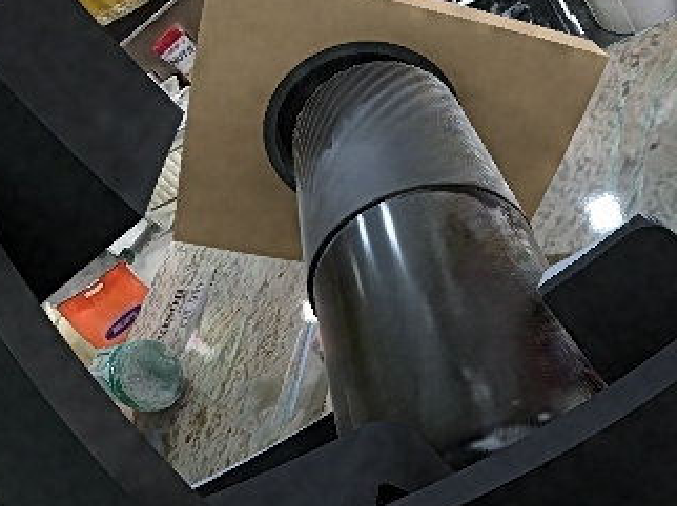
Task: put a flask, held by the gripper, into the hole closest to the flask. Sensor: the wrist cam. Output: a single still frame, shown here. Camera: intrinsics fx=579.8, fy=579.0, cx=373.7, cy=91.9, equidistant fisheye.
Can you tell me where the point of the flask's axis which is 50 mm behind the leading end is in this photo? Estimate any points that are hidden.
(400, 204)
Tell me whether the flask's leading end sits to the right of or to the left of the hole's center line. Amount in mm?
right, 6.5 mm
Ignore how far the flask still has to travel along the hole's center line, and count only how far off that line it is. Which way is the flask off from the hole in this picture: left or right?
right
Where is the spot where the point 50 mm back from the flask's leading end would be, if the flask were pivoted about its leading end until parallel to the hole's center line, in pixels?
(395, 210)
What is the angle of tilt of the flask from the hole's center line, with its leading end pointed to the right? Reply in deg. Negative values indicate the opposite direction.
-3
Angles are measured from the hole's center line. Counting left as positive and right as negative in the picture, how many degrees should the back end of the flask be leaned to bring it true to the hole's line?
3°
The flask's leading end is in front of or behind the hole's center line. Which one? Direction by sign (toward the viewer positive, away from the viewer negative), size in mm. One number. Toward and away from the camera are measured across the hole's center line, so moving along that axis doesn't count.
0.8
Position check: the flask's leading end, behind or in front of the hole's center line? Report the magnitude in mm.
in front, 0.8 mm
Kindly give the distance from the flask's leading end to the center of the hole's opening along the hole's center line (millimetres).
10.8 mm
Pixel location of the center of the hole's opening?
(363, 134)
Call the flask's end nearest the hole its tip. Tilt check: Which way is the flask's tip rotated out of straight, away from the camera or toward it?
The tip is rotated 2° away from the camera.
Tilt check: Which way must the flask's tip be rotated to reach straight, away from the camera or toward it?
The tip must be rotated 2° toward the camera.
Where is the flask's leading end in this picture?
(379, 141)
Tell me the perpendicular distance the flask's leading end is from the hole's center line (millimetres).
6.6 mm
